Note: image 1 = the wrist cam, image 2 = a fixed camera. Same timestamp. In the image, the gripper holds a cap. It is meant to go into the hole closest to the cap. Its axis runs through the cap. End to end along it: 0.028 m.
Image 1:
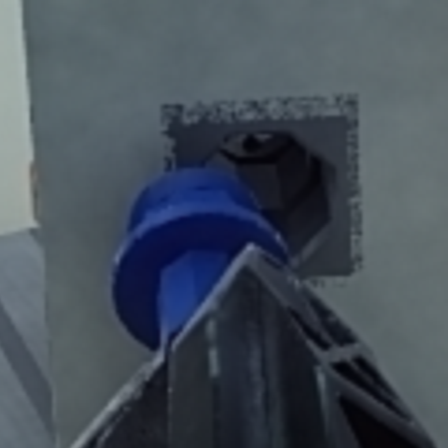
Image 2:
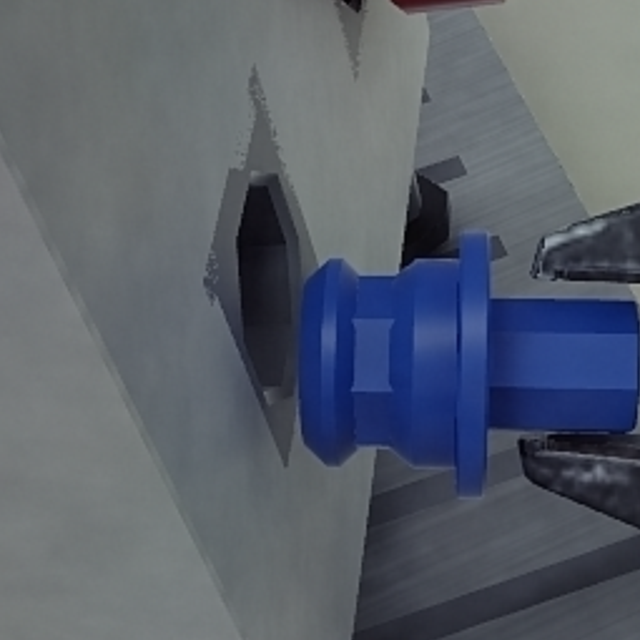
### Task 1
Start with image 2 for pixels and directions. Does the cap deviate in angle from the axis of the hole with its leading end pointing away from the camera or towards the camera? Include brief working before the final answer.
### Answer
If it were straight, the cap would be seen about 75° from end-on
It's seen about 85° from end-on
Its rear end leans 85 - 75 = 10° away from the camera, so its leading end points towards the camera
So: Towards
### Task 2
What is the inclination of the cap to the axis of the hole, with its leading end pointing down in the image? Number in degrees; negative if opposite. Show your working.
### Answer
Leading end at [306, 362]
20 mm back along its center line: [539, 366]
If it were straight, that would be at [538, 350]
The difference has a component of 17.2 px down in the image
At about 11.83 px/mm, that's 17.2 / 11.83 = 1.5 mm
Its rear end leans asin(1.5 / 20) = 4° that way, so its leading end points up in the image
So: -4
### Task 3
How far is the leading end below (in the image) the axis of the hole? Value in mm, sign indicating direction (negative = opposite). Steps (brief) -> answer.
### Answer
Leading end at [306, 362], hole at [270, 285]
Gap along the axis ≈ 4.9 mm
Pushed straight in, it lands at [252, 365]
Its miss has a component of 78.1 px down in the image
Scale that way ≈ 11.25 px/mm
Offset = 78.1 / 11.25 = 6.9 mm
So: 6.9
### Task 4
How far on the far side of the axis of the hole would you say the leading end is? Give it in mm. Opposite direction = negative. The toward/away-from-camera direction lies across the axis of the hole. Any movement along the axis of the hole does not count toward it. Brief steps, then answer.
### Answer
Image 2: leading end at [306, 362], hole at [270, 285]
Image 1: leading end at [193, 215], hole at [264, 199]
Let g be the gap along the axis, d the offset away from image 2's camera, and s the offset downward in image 2
s ≈ 6.9 mm
In image 2 it looks 2.7 mm out along the axis: 0.96 g + 0.27 d - 0.01 s = 2.7
In image 1 it looks -9.8 mm across the axis (right is positive): 0.62 d - 0.78 s = -9.8
Solving: g = 4.9 mm, d = -7.1 mm
So: -7.1
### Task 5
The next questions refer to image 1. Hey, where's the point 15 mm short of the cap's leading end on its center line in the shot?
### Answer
[202, 285]
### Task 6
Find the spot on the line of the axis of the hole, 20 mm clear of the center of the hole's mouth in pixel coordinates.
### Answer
[272, 267]
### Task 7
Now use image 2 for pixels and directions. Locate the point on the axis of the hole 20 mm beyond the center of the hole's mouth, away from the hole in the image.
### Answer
[488, 271]
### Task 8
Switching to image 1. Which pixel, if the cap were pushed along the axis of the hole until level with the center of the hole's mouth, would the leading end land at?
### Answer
[193, 200]
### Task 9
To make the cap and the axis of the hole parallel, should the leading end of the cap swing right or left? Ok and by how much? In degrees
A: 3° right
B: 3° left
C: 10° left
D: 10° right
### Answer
A
